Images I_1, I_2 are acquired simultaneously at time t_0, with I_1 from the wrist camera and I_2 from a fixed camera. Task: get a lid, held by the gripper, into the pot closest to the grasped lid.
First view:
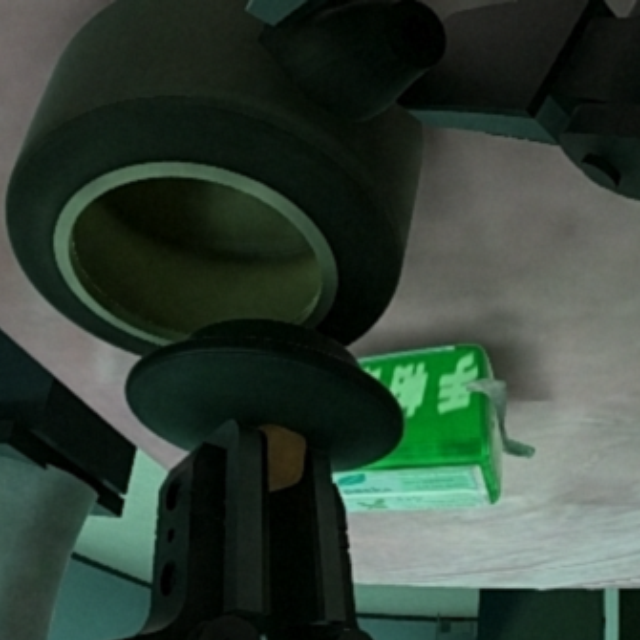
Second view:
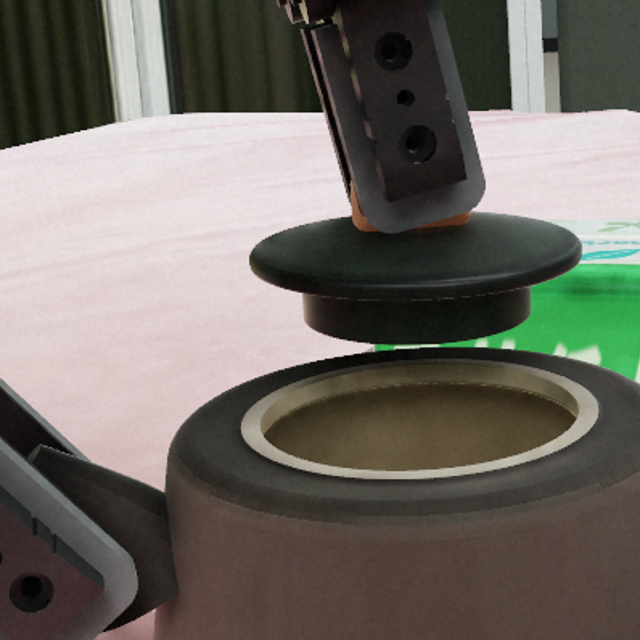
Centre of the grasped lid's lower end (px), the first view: [270, 372]
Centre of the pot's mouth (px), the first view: [191, 276]
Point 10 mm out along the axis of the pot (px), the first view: [181, 314]
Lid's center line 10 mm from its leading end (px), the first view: [264, 412]
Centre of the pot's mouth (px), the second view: [417, 412]
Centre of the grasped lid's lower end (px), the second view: [416, 313]
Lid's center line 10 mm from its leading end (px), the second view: [414, 261]
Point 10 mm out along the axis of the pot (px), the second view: [414, 355]
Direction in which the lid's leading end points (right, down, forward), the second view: [0.05, 0.97, 0.24]
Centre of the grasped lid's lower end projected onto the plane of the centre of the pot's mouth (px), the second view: [419, 365]
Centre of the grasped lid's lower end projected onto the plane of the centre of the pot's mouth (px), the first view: [275, 336]
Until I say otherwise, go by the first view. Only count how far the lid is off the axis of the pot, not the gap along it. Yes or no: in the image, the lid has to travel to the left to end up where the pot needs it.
Yes
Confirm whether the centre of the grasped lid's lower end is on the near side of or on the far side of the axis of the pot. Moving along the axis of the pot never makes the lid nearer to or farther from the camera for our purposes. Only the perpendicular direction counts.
Far side
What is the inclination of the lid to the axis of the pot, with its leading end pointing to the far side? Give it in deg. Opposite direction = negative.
-2
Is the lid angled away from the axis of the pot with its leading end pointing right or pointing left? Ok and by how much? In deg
1° right
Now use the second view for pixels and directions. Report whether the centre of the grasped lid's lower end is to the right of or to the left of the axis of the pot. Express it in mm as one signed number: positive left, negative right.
-1
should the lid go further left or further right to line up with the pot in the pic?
further left
